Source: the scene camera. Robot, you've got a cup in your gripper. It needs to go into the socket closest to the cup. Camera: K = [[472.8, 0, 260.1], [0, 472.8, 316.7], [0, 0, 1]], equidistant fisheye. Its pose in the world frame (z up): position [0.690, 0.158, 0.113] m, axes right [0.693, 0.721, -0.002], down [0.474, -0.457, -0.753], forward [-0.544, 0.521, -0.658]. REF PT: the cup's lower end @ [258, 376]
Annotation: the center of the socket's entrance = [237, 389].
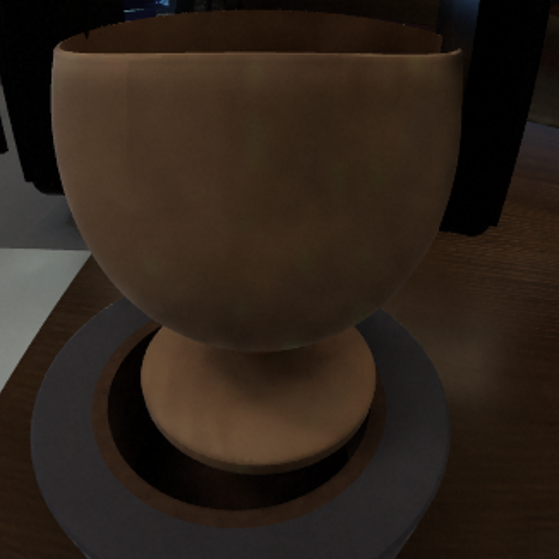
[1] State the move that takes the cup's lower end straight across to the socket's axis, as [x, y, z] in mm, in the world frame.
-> [-0.8, -4.3, 0.0]
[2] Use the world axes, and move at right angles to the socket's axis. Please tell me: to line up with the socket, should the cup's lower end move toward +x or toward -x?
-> -x
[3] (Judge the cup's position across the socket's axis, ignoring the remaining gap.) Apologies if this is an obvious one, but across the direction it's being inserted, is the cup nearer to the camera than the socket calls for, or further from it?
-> further
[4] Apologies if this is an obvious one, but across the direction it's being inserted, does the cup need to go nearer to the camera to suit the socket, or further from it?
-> nearer
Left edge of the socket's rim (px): [109, 391]
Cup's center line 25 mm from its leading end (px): [258, 259]
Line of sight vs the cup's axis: 41°
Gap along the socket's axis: 1 mm
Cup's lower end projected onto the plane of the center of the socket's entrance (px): [258, 379]
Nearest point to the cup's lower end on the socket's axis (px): [237, 386]
